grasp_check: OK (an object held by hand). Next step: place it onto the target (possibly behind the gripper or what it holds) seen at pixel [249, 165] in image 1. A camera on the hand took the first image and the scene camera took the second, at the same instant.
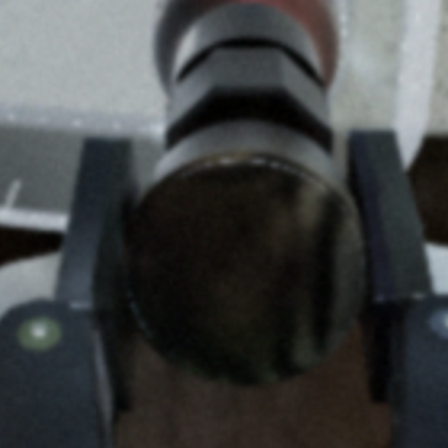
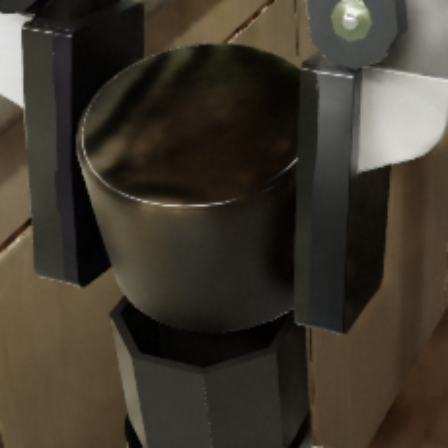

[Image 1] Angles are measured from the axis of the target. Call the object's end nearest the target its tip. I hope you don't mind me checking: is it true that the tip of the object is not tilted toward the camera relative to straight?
Yes
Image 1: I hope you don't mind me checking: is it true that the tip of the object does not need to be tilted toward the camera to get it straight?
No
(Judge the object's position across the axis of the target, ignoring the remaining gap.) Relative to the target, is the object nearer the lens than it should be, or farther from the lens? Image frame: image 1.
Farther
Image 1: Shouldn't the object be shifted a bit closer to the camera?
Yes
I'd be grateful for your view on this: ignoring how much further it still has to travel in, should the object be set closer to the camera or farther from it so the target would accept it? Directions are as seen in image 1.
closer
